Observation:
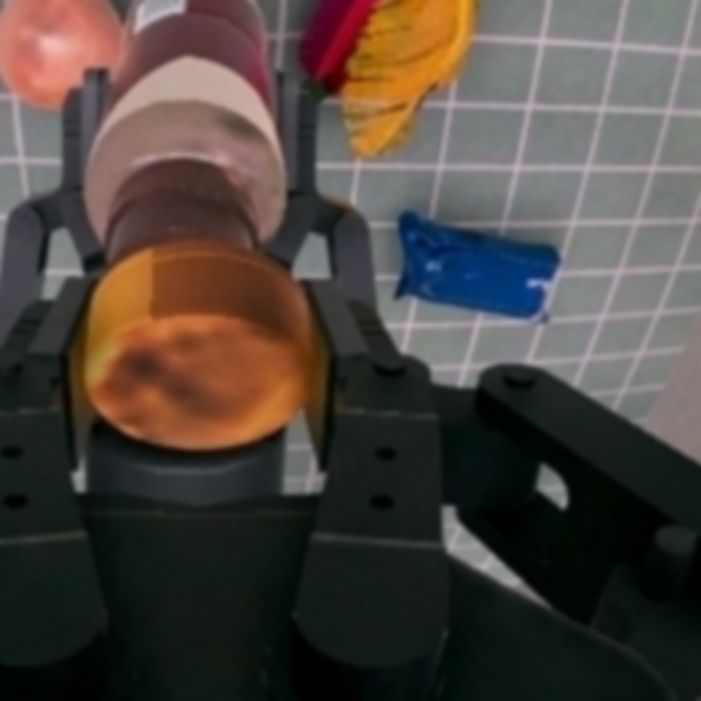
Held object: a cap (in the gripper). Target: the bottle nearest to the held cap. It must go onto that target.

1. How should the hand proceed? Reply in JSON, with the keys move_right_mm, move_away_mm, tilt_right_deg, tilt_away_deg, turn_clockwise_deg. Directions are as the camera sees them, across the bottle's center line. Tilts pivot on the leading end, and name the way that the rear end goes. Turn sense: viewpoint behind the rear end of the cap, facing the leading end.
{"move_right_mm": -4.3, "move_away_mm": 19.7, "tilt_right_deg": -1, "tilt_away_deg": -7, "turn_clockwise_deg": 0}
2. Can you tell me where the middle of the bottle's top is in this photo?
(179, 290)
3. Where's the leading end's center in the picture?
(199, 319)
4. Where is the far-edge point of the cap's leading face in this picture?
(196, 385)
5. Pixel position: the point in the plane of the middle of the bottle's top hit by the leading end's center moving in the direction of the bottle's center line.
(200, 219)
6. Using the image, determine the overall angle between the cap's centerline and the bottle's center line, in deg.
7
